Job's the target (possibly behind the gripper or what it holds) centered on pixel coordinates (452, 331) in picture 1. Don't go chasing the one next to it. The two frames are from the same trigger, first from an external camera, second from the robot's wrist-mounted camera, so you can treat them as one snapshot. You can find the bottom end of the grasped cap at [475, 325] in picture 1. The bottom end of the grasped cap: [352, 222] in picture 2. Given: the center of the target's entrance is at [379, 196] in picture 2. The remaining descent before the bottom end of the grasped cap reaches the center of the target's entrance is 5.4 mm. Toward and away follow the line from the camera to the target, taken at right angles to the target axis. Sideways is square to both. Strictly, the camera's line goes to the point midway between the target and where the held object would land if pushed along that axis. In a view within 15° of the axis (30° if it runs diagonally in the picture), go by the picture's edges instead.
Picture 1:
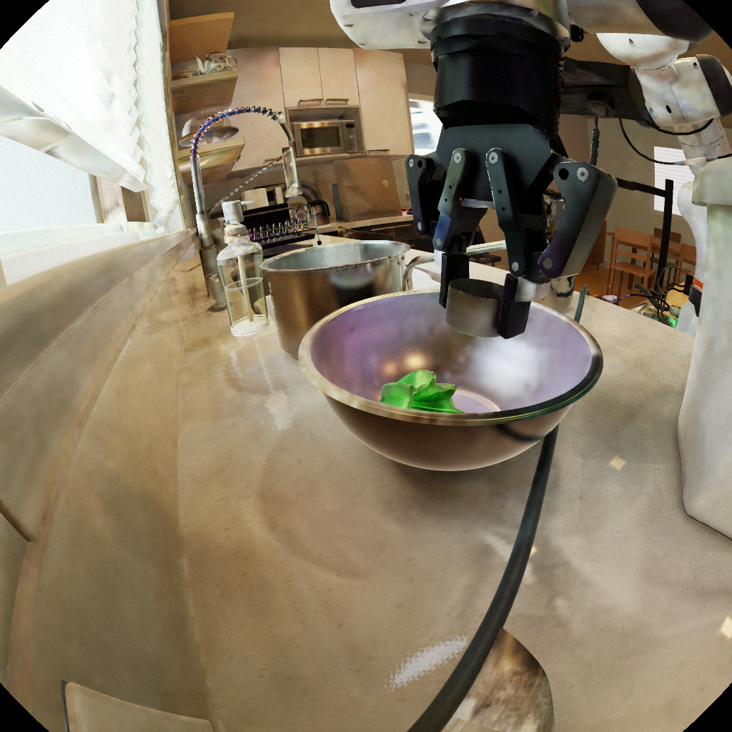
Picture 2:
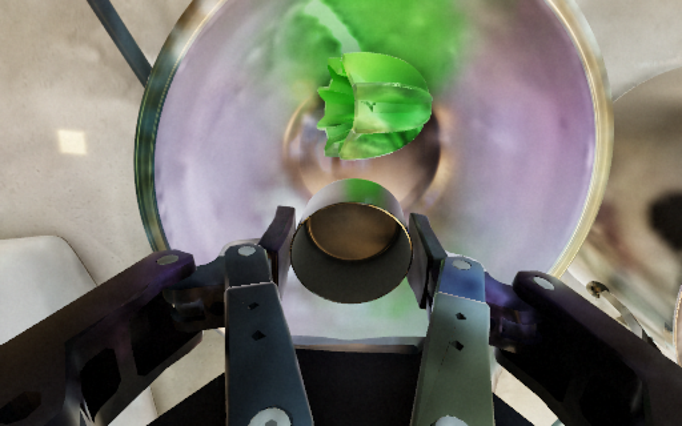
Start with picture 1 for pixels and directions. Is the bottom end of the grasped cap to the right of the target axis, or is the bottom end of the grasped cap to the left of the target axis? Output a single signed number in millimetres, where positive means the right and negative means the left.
15.3

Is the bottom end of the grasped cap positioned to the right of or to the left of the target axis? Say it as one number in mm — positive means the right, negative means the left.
15.3

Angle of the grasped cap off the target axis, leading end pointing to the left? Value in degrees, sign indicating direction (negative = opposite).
7.8

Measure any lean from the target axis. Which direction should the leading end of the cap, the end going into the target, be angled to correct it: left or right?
right
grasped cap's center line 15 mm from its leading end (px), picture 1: [479, 303]
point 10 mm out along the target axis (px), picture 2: [384, 203]
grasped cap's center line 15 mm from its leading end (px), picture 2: [353, 240]
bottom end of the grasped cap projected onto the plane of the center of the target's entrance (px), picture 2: [351, 218]
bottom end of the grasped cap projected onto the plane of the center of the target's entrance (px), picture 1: [475, 332]

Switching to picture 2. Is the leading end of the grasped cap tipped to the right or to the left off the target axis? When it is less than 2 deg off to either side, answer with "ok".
right
